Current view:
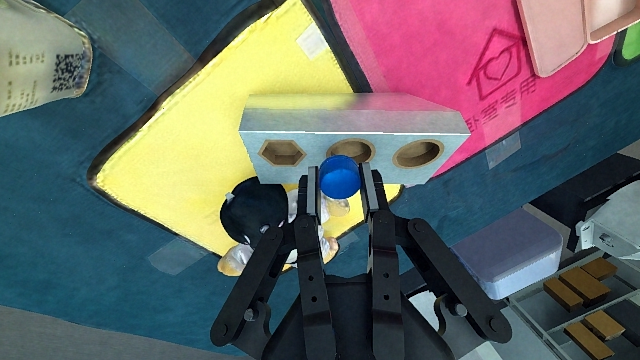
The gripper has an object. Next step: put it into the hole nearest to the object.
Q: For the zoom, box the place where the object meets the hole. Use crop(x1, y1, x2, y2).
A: crop(280, 110, 400, 230)
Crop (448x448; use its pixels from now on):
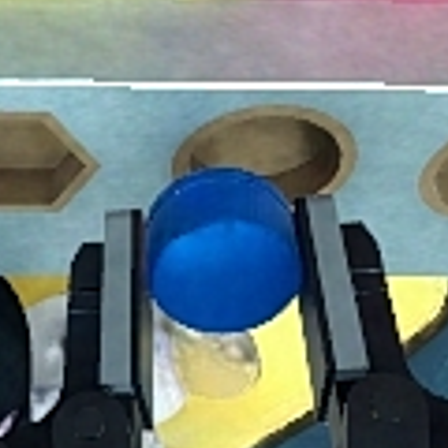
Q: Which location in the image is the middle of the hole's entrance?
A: (263, 167)
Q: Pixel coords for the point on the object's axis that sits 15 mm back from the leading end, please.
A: (223, 276)
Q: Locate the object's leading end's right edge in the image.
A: (293, 219)
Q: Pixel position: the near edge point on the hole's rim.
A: (261, 116)
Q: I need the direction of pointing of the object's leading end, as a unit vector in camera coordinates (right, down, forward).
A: [0.02, -0.65, 0.76]
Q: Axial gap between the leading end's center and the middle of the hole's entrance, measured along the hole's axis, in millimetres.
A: 20 mm
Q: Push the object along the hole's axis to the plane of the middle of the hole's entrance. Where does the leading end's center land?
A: (213, 150)
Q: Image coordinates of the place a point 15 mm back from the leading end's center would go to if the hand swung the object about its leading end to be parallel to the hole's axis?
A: (223, 292)
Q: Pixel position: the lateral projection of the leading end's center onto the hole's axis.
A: (272, 242)
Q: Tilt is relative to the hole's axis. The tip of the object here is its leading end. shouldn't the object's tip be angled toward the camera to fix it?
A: yes
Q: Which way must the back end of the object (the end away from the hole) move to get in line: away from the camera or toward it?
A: Away from the camera
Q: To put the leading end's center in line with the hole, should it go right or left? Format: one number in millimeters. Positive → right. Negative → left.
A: 11
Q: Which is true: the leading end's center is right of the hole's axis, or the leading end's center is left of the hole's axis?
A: Left
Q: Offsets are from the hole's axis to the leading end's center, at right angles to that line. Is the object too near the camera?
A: Yes
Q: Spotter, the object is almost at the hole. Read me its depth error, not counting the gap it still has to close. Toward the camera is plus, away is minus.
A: +8 mm
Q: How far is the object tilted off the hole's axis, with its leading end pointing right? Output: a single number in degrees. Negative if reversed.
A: -1
